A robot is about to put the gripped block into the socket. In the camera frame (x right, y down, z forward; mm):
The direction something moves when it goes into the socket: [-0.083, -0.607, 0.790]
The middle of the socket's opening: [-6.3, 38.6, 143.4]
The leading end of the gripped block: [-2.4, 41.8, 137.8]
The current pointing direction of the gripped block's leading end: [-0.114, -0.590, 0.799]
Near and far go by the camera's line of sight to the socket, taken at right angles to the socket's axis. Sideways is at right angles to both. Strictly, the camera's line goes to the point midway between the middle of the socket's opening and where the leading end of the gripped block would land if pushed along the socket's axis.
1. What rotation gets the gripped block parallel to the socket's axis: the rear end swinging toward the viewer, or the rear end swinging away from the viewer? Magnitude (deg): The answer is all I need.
1° away
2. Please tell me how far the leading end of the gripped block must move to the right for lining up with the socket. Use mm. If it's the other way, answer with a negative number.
-3.4
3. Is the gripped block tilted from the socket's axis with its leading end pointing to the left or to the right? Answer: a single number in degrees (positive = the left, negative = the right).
2
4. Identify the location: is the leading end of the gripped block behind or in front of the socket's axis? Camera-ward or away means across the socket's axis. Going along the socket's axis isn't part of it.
in front
